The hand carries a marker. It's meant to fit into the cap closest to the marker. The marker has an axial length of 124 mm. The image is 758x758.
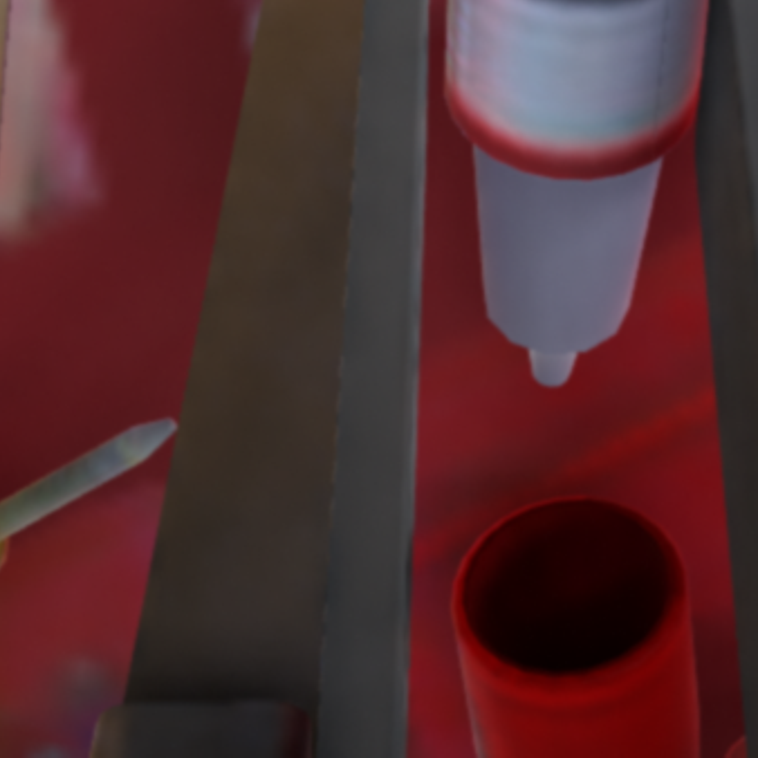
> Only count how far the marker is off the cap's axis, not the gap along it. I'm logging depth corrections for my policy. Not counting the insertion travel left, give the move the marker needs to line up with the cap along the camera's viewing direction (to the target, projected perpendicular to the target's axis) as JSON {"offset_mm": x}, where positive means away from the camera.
{"offset_mm": 3.0}
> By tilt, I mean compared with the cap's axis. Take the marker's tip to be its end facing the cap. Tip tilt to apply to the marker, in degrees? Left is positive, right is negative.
-8°
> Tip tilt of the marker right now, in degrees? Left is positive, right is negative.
+8°
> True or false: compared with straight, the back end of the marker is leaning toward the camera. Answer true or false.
true
